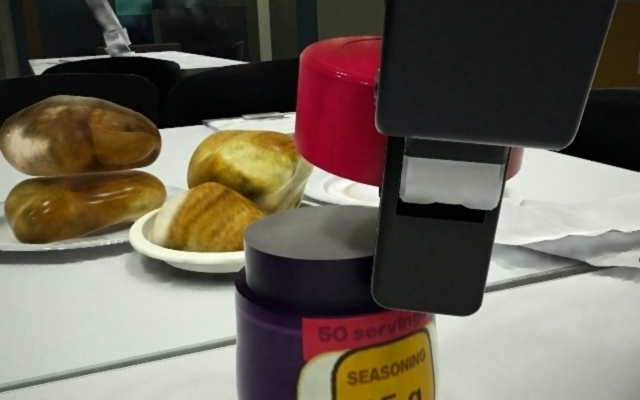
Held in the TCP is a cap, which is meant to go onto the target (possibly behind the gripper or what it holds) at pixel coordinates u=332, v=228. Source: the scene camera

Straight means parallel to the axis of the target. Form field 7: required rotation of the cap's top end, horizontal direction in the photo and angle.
Left, 6°
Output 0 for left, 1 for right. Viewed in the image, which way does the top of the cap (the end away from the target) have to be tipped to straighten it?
0
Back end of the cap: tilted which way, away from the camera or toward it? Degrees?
Toward the camera, 8°
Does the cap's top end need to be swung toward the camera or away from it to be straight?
The top end needs to be swung away from the camera.
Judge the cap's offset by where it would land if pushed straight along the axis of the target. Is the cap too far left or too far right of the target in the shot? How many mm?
Right, 17 mm
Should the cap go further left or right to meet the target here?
left
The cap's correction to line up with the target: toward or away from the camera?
Away
